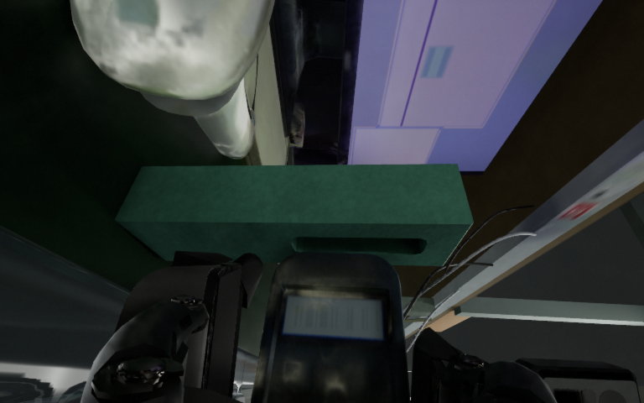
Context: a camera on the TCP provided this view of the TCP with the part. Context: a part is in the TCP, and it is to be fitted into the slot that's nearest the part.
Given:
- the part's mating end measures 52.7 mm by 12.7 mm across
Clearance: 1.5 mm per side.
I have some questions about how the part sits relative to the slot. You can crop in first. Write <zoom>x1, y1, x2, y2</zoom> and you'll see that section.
<zoom>180, 63, 520, 403</zoom>
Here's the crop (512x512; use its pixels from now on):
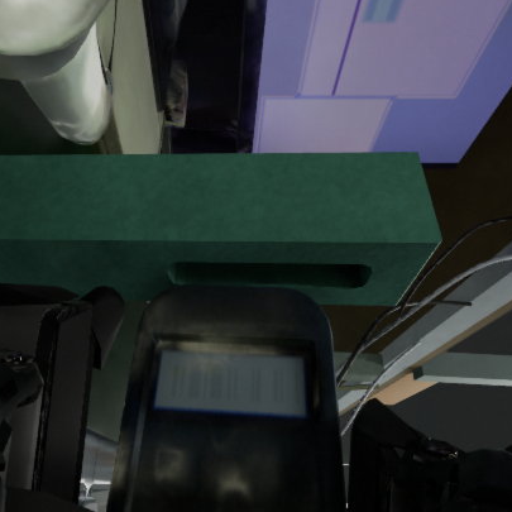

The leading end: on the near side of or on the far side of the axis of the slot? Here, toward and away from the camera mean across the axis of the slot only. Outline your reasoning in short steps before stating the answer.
Leading end at x=235, y=290, slot at x=267, y=276
Gap along the axis ≈ 0.8 mm
Pushed straight in, it lands at x=235, y=288
Its miss has a component of 12.4 px to the far side
Scale that way ≈ 1.49 px/mm
Offset = 12.4 / 1.49 = 8.3 mm
Answer: Far side

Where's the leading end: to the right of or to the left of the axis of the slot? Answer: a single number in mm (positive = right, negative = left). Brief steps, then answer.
Leading end at x=235, y=290, slot at x=267, y=276
Gap along the axis ≈ 0.8 mm
Pushed straight in, it lands at x=235, y=288
Its miss has a component of 31.9 px left
Scale that way ≈ 3.49 px/mm
Offset = 31.9 / 3.49 = 9.1 mm
Answer: -9.1

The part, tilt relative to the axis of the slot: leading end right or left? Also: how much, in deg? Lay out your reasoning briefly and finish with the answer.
Leading end at x=235, y=290
50 mm back along its center line: x=225, y=490
If it were straight, that would be at x=230, y=490
The difference has a component of 4.7 px left
At about 4.33 px/mm, that's 4.7 / 4.33 = 1.1 mm
Its back end leans asin(1.1 / 50) = 1° that way, so its leading end points right
Answer: 1° right

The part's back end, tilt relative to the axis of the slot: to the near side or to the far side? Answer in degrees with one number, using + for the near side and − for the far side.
1

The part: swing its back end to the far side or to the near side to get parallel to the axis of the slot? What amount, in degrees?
1° to the far side

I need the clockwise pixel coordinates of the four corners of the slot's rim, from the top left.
x=164, y=261, x=376, y=264, x=363, y=289, x=172, y=286

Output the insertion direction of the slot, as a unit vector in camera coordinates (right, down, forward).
[0.05, -0.83, 0.56]

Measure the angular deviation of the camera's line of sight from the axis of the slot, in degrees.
64
